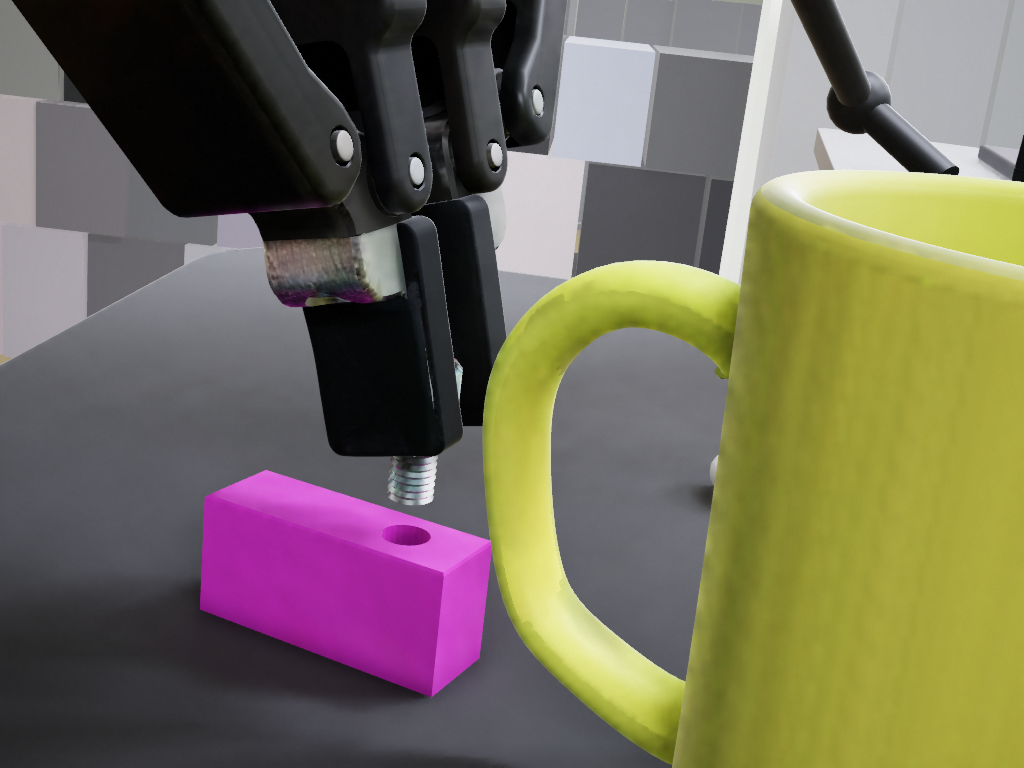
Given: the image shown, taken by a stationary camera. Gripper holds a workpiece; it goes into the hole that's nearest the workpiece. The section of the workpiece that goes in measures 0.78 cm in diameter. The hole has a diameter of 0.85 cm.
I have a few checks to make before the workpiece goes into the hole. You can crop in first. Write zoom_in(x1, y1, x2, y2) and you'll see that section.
zoom_in(360, 430, 500, 570)
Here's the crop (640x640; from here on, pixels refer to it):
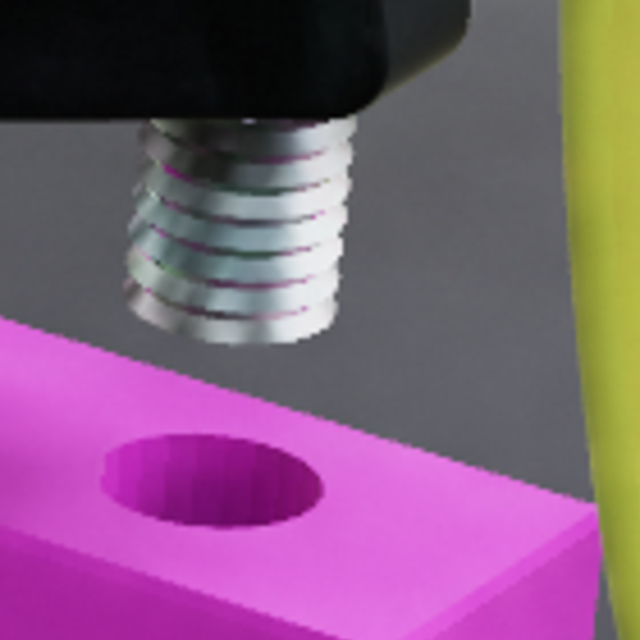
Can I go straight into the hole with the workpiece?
Yes. It's lined up and straight, so guide it straight in.
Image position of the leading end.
(229, 299)
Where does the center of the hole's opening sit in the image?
(209, 480)
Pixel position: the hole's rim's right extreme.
(324, 490)
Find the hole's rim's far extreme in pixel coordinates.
(213, 434)
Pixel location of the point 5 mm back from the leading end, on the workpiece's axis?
(242, 174)
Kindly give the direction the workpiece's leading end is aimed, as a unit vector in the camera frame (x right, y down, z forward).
[-0.12, 0.94, 0.32]
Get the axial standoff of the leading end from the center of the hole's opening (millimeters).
7.3
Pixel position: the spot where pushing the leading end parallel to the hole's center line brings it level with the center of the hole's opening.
(212, 480)
